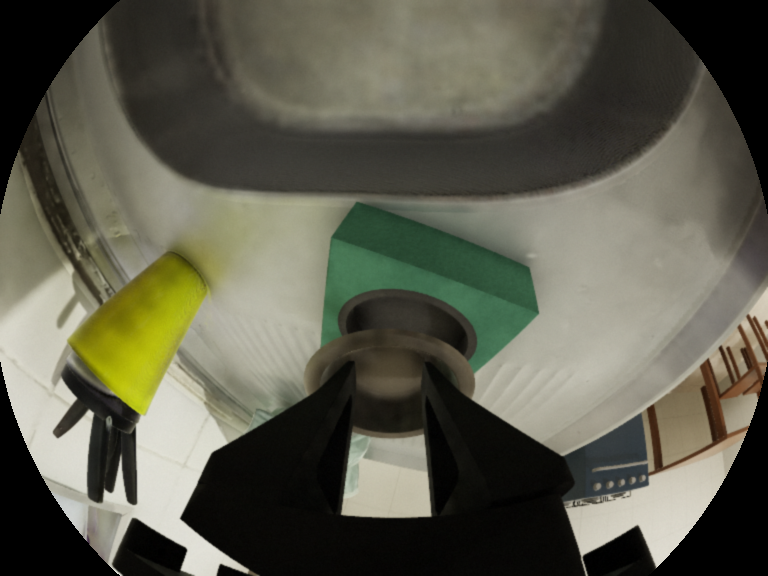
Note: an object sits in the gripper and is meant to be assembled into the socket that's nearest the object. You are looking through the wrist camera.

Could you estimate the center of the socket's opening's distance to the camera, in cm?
11.9 cm
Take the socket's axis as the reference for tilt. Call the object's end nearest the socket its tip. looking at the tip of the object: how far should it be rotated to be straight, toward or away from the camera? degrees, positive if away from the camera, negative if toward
-18°
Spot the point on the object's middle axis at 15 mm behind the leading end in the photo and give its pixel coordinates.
(388, 393)
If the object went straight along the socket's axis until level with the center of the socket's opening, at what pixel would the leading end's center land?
(394, 349)
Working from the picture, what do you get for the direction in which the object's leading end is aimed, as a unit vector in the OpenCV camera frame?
[0.05, -0.48, 0.88]
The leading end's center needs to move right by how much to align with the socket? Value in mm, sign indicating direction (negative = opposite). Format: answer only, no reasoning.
3.6
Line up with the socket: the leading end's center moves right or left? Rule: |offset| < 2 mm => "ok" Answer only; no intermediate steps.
Right
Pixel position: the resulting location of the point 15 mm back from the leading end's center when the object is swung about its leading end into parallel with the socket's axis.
(381, 397)
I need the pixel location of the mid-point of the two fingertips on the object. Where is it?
(389, 372)
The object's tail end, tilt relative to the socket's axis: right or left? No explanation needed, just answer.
Right
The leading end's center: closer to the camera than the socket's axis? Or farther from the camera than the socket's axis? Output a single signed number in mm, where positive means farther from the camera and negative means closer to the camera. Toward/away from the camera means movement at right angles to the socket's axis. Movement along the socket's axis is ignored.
9.6
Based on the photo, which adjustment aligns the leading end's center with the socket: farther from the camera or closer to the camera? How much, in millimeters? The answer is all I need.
Closer, 9.6 mm
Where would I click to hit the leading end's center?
(389, 367)
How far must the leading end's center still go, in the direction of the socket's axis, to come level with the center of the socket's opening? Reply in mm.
9.9 mm
